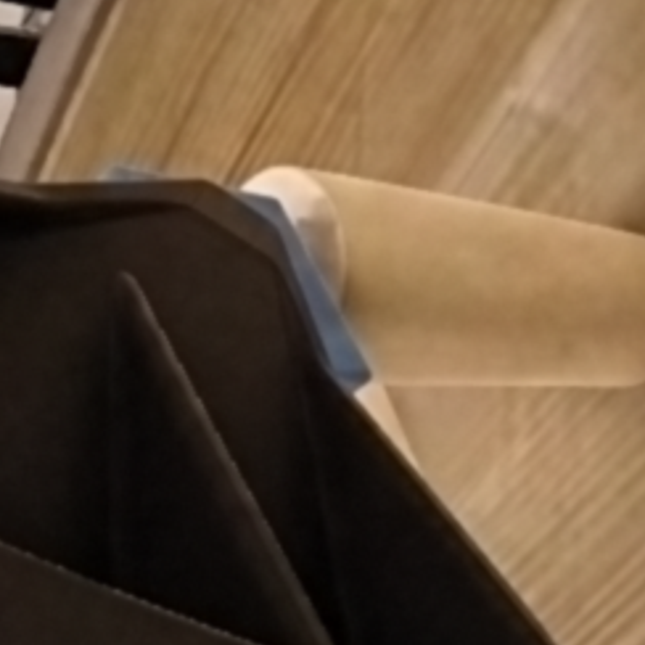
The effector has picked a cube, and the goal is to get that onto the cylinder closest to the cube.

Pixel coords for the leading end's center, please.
[243, 348]
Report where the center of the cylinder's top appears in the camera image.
[268, 274]
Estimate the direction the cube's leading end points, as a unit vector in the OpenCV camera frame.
[0.61, 0.01, 0.79]
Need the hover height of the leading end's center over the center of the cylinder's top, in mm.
7.6 mm
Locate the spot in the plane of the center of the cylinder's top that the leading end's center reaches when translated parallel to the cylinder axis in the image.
[289, 349]
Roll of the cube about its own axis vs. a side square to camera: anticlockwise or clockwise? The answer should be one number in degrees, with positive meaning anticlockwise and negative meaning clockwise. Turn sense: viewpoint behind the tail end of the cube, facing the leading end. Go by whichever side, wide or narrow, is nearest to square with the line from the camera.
34
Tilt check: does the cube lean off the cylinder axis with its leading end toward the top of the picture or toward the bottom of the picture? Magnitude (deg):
down, 1°
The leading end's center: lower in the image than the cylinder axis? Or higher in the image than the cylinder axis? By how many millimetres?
lower, 10.0 mm
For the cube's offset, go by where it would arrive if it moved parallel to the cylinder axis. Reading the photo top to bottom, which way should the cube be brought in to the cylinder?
Toward the top
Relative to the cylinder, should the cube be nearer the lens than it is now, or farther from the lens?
Farther
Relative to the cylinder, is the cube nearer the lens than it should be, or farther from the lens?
Nearer
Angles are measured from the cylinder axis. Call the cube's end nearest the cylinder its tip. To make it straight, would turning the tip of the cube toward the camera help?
Yes
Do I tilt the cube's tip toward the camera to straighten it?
Yes.
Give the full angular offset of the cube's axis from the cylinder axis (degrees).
15°
